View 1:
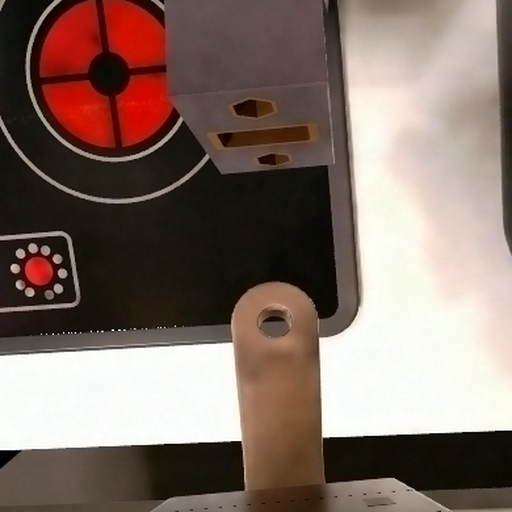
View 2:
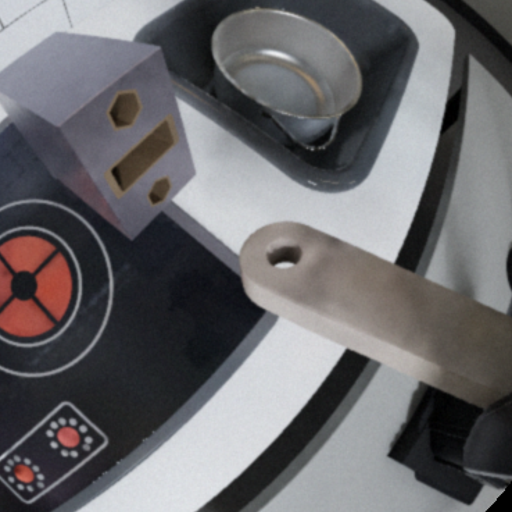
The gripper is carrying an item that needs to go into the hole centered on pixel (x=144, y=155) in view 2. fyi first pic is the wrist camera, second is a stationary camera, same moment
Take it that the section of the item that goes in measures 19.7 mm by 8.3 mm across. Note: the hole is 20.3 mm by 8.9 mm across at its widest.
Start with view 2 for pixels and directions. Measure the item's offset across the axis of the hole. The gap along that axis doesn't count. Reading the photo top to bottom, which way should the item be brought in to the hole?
Toward the top
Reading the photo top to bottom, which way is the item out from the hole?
Toward the bottom
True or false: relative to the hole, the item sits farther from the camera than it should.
True
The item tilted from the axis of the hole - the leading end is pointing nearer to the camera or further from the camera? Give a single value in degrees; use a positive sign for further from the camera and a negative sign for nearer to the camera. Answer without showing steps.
12
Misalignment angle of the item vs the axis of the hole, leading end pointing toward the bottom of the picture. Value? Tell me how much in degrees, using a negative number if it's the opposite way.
7
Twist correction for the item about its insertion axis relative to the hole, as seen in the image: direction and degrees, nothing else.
counterclockwise 9°
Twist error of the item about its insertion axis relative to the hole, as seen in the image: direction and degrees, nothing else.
clockwise 9°
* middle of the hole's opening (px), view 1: (264, 137)
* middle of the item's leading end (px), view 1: (272, 287)
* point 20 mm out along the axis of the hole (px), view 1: (269, 222)
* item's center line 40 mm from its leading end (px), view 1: (283, 463)
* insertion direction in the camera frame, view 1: [-0.07, -0.98, 0.16]
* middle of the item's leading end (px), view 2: (249, 248)
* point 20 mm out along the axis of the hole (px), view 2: (205, 189)
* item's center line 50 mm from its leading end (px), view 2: (451, 341)
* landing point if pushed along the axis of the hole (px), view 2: (152, 187)
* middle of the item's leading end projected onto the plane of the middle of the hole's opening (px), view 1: (264, 155)
